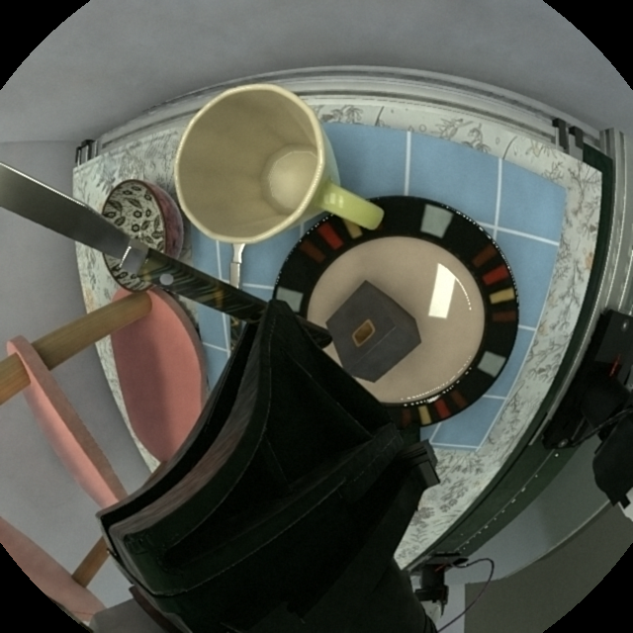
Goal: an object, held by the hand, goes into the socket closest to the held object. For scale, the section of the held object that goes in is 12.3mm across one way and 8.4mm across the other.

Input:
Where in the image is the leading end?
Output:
(327, 341)
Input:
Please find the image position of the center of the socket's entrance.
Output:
(363, 333)
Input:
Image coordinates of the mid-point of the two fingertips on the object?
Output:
(254, 307)
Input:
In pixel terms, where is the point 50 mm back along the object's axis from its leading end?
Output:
(267, 316)
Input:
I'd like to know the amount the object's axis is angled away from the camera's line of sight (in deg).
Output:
40 degrees
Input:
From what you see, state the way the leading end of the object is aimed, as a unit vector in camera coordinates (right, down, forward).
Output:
[0.62, 0.31, 0.72]
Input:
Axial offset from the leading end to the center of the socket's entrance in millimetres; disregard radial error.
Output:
23.9 mm
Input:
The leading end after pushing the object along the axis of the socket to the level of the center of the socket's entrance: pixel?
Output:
(352, 351)
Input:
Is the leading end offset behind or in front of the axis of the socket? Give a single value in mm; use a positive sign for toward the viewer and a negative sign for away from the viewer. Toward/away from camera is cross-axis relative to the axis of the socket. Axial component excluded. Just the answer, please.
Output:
-2.2
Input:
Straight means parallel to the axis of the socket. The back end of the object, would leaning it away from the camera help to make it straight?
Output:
Yes
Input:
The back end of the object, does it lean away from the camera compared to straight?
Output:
No
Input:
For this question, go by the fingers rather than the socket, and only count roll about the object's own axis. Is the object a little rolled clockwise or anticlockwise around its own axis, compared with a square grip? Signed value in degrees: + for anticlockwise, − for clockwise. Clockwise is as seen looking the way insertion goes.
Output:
8
